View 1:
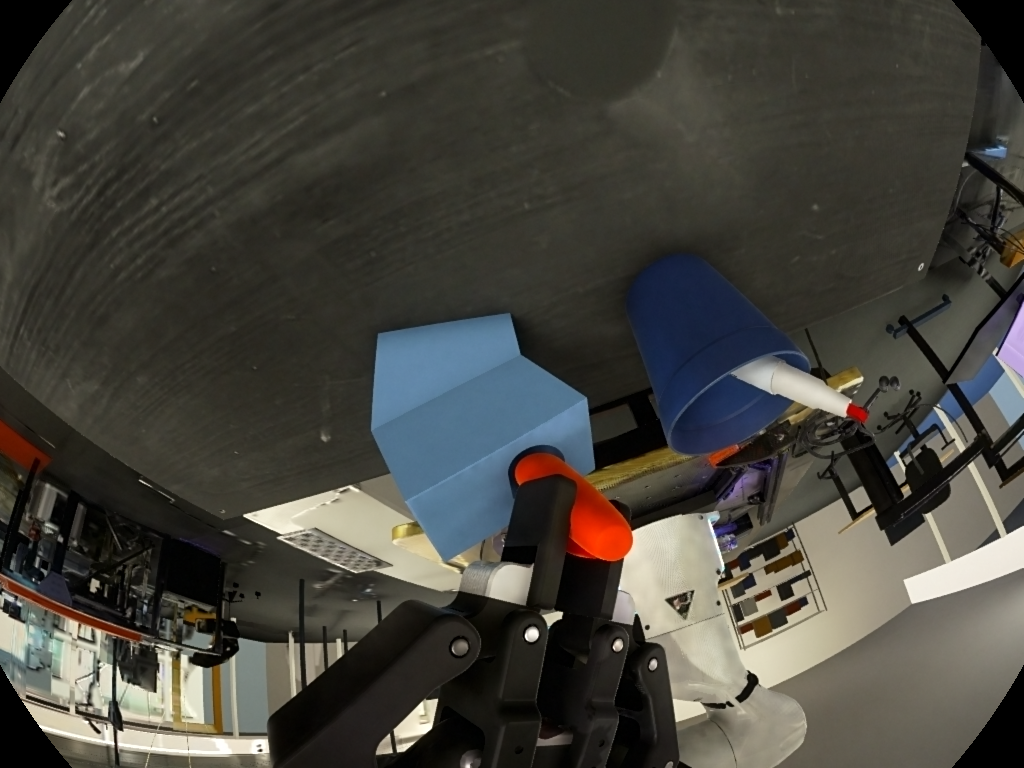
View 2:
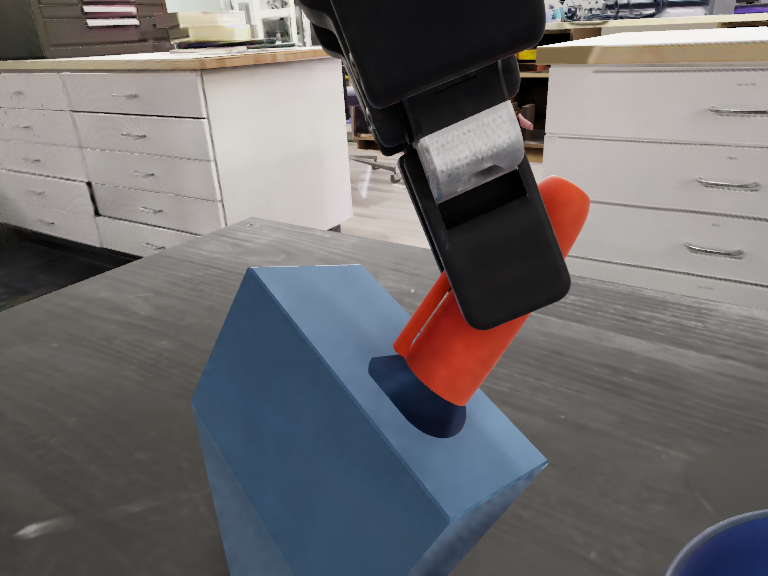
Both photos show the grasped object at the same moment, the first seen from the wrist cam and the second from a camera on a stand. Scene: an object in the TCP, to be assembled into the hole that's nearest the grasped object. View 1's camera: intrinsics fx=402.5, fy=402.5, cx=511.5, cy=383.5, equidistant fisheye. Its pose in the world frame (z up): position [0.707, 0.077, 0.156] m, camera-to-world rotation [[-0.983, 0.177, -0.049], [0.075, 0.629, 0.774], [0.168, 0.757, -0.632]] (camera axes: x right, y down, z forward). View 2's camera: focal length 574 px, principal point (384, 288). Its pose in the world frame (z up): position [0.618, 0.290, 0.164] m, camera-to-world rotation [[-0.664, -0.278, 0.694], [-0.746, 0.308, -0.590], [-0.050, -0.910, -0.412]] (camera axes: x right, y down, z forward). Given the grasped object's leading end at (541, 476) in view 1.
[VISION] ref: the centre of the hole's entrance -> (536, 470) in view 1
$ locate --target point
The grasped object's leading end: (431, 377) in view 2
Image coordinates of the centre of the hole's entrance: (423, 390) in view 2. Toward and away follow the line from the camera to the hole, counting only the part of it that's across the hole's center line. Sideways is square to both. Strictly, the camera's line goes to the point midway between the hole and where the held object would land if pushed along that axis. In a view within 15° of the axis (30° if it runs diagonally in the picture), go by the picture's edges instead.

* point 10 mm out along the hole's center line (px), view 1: (551, 485)
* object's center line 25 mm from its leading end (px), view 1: (572, 505)
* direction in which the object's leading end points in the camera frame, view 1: [-0.32, -0.17, 0.93]
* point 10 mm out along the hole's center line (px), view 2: (445, 358)
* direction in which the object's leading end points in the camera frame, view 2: [-0.56, 0.82, 0.14]
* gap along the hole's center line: 4 mm
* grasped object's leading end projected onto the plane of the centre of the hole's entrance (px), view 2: (423, 389)
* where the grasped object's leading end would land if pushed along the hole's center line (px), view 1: (535, 470)
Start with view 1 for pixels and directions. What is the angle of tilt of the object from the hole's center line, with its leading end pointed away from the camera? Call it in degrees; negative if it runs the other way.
19
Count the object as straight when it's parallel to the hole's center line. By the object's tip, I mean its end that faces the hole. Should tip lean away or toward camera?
toward
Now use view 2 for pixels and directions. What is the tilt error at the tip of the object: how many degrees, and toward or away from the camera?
19° toward the camera
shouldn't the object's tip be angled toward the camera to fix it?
no
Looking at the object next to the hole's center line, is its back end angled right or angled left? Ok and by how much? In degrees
1 deg right
